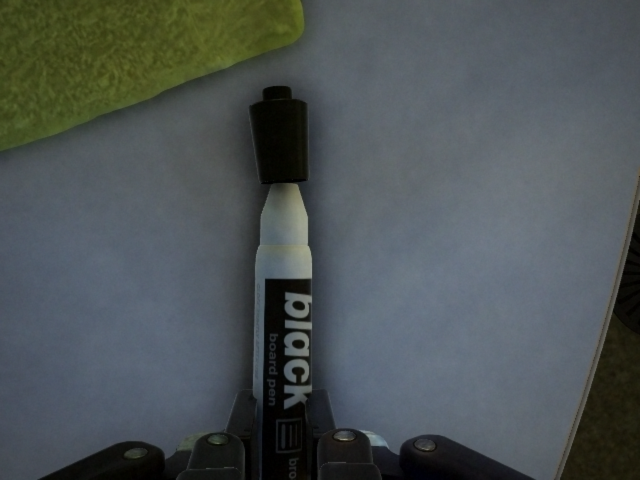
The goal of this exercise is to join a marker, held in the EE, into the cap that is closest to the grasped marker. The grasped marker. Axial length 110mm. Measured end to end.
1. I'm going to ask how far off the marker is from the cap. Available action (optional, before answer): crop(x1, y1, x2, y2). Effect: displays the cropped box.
crop(170, 140, 360, 330)
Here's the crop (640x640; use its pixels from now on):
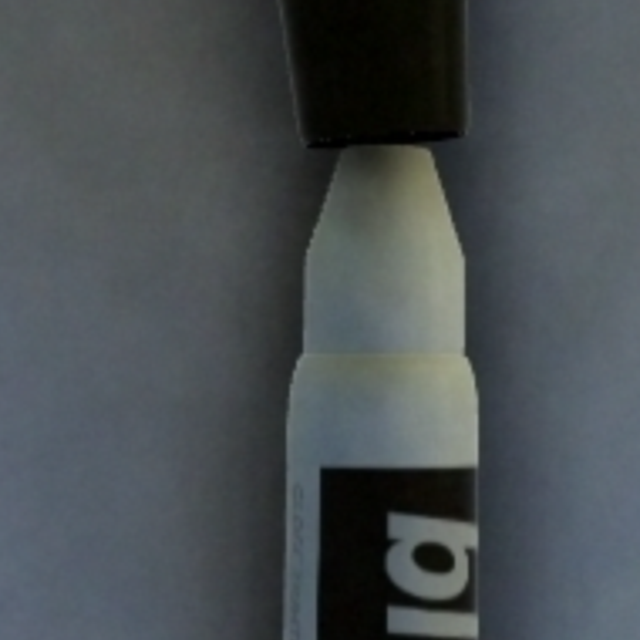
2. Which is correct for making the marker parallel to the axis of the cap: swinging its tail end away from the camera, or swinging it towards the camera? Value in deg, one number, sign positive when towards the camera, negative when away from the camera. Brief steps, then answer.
If it were straight, the marker would be seen about 86° from end-on
It's seen about 82° from end-on
Its tail end leans 86 - 82 = 4° towards the camera, so its leading end points away from the camera
=> -4
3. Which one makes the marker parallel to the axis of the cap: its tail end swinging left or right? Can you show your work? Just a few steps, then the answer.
Leading end at [386, 150]
30 mm back along its center line: [382, 481]
If it were straight, that would be at [413, 478]
The difference has a component of 31.0 px left
At about 11.02 px/mm, that's 31.0 / 11.02 = 2.8 mm
Its tail end leans asin(2.8 / 30) = 5° that way, so its leading end points right
=> right
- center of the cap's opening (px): [385, 137]
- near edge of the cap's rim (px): [384, 130]
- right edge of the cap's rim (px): [466, 131]
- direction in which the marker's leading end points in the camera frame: [0.01, -1.00, 0.04]
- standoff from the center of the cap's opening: 1.1 mm
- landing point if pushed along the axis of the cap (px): [385, 139]
